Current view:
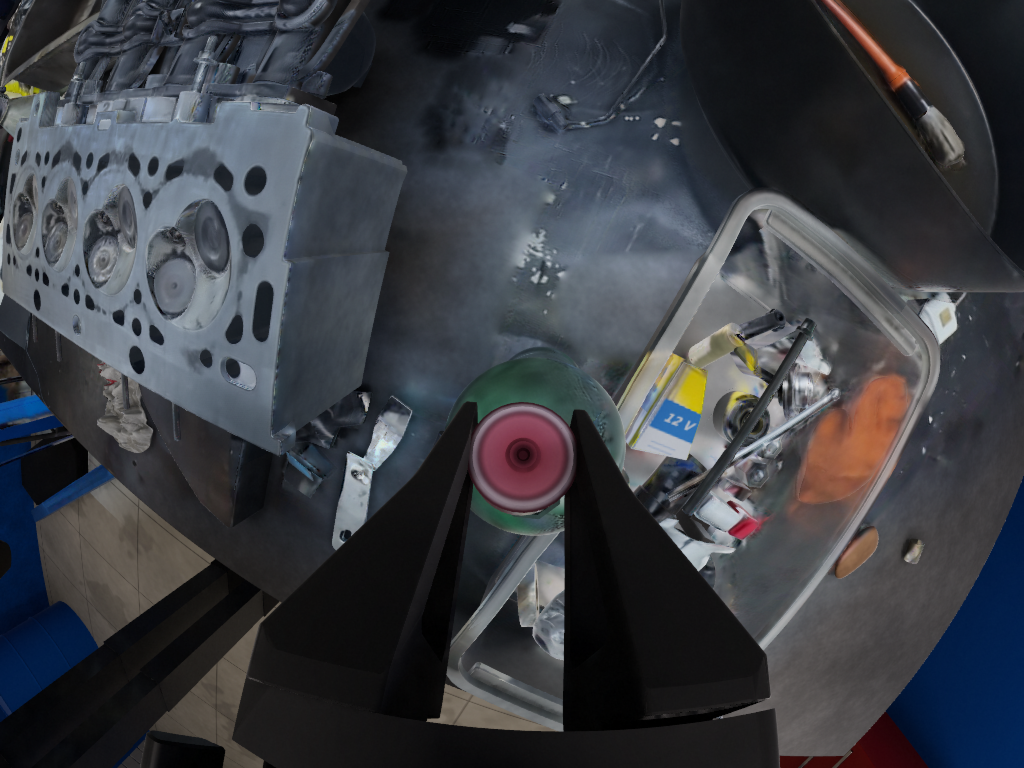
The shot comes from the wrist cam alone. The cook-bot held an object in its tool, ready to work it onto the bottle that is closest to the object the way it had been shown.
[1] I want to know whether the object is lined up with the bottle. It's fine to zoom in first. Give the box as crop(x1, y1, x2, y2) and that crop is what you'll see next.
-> crop(440, 390, 640, 590)
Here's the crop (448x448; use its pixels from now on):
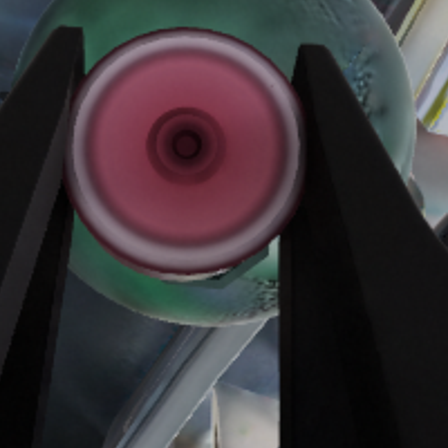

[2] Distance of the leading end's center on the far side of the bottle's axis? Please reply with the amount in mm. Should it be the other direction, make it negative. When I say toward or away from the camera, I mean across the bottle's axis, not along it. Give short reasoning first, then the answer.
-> Leading end at (180, 173), bottle at (200, 222)
Gap along the axis ≈ 10.8 mm
Pushed straight on, it lands at (185, 149)
Its miss has a component of 69.7 px nearer to the camera
Scale that way ≈ 7.26 px/mm
Offset = 69.7 / 7.26 = 9.6 mm
=> -9.6

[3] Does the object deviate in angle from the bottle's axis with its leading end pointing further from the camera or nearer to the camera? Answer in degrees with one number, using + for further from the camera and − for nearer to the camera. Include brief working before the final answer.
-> Leading end at (180, 173)
20 mm back along its center line: (186, 146)
If it were straight, that would be at (168, 232)
The difference has a component of 82.1 px nearer to the camera
At about 9.51 px/mm, that's 82.1 / 9.51 = 8.6 mm
Its rear end leans asin(8.6 / 20) = 25° that way, so its leading end points further from the camera
=> 25

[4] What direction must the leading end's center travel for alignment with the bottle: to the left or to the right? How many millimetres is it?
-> 3.3 mm right

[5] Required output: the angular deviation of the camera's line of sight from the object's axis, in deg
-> 8

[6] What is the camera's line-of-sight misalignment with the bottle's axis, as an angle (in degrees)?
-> 20

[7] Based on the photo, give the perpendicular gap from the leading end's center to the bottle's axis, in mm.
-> 10.2
